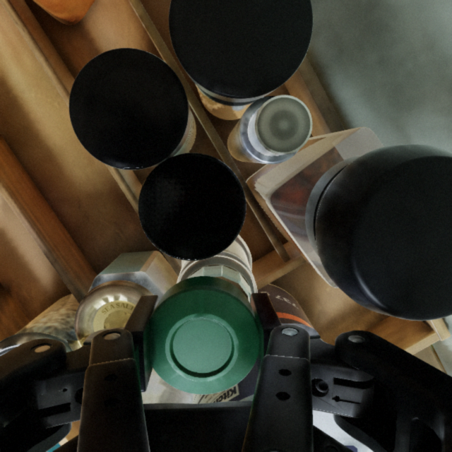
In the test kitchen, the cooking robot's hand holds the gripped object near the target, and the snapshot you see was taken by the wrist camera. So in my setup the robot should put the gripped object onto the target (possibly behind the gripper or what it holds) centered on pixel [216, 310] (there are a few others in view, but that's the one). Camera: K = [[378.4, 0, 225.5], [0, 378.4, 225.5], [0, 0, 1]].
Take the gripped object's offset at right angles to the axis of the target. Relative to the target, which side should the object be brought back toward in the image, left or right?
Right

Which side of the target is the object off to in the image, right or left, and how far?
Left, 4.8 mm

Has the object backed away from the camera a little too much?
No
